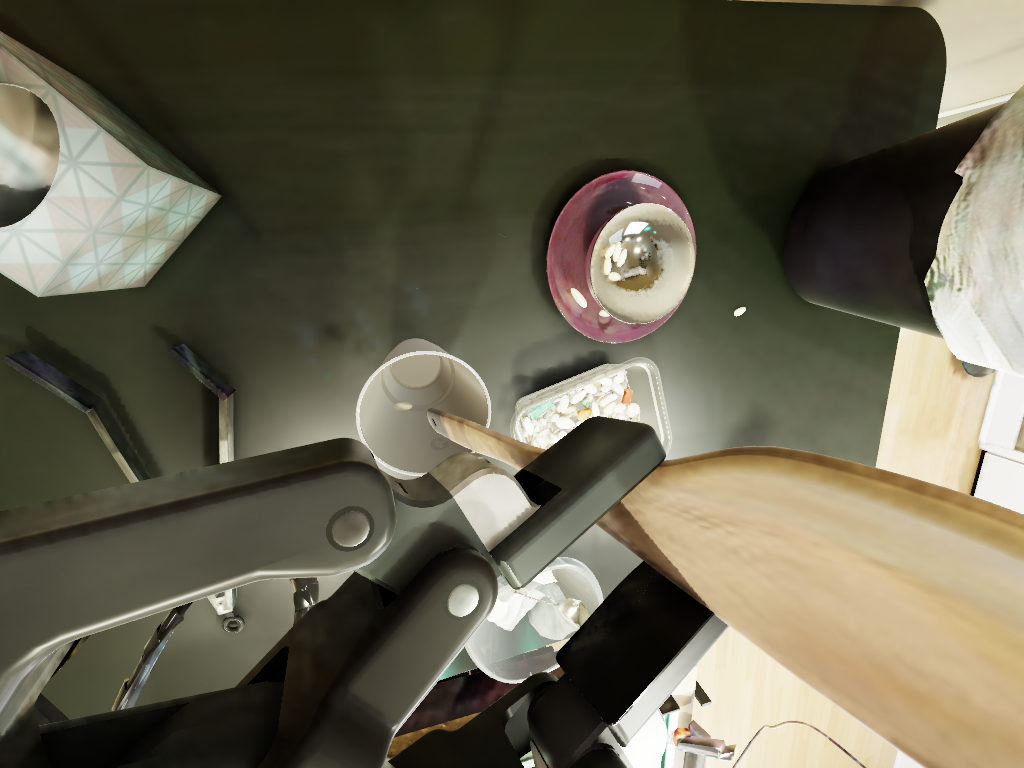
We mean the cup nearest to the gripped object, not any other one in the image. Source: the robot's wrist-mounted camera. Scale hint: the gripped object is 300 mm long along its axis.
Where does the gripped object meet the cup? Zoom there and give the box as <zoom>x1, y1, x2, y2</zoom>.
<zoom>300, 290, 520, 510</zoom>
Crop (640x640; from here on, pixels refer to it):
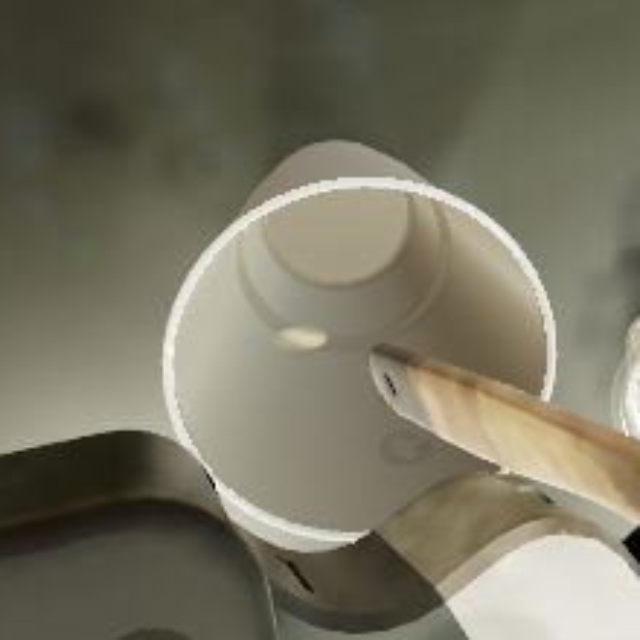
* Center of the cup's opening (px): (367, 367)
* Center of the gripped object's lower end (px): (387, 378)
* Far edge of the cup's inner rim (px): (404, 529)
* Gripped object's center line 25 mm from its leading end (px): (412, 390)
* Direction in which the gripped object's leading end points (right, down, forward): [-0.39, -0.03, 0.92]
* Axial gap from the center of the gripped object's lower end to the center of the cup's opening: 19.8 mm
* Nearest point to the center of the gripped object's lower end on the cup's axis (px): (373, 395)
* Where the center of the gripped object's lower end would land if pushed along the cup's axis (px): (380, 351)
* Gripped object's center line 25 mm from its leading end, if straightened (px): (397, 418)
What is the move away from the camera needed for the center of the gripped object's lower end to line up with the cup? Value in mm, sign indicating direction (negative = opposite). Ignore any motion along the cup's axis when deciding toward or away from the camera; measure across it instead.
+3.3
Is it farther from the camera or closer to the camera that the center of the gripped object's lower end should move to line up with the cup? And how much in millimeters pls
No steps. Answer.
3.3 mm farther
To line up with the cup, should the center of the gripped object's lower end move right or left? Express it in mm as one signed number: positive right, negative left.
-4.0
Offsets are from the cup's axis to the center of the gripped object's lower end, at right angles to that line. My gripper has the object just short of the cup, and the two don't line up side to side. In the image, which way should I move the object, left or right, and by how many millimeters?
Left, 4.0 mm
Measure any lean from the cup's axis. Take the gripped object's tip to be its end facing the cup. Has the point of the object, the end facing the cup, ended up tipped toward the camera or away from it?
Away from it
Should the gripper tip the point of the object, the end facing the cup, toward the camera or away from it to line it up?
Toward the camera
